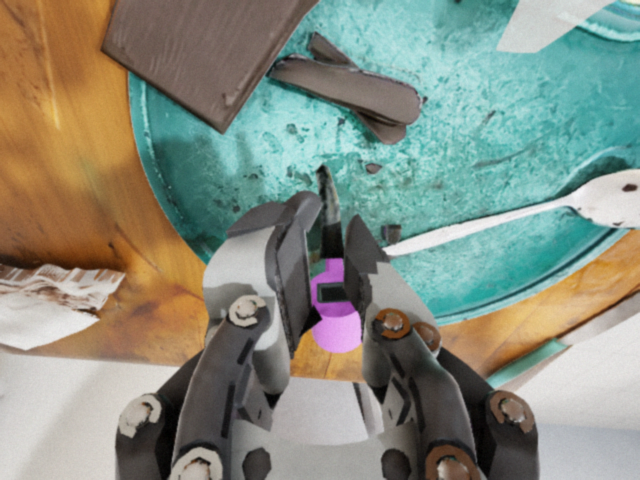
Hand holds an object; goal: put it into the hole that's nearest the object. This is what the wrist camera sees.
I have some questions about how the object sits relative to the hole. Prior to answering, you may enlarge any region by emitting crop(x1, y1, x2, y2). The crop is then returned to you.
crop(220, 120, 440, 340)
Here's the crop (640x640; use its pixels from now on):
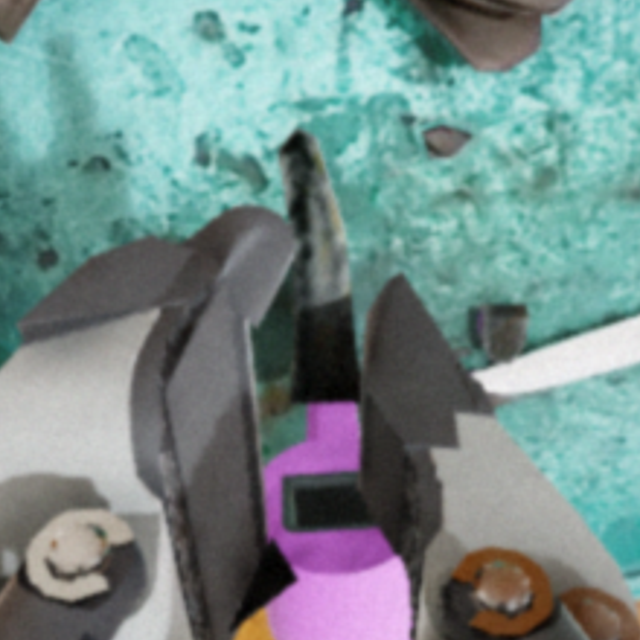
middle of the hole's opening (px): (337, 500)
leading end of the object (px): (326, 398)
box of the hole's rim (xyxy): [291, 474, 384, 526]
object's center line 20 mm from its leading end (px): (315, 274)
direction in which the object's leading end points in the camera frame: [0.09, 0.86, 0.50]
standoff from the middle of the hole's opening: 27.4 mm
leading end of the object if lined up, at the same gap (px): (327, 381)
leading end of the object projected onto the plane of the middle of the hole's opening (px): (336, 517)
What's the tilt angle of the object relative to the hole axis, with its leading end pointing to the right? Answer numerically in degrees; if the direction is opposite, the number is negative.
0
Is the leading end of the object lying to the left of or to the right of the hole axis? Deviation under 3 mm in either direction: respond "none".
none
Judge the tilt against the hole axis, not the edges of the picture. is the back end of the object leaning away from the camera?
yes
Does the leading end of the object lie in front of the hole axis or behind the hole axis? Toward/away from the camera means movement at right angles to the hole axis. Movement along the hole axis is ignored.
in front
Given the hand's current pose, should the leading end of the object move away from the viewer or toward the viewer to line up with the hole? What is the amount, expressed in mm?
3.5 mm away
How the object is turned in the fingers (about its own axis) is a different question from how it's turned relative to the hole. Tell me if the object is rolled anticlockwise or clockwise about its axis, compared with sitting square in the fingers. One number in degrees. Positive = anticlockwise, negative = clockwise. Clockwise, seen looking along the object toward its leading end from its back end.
1
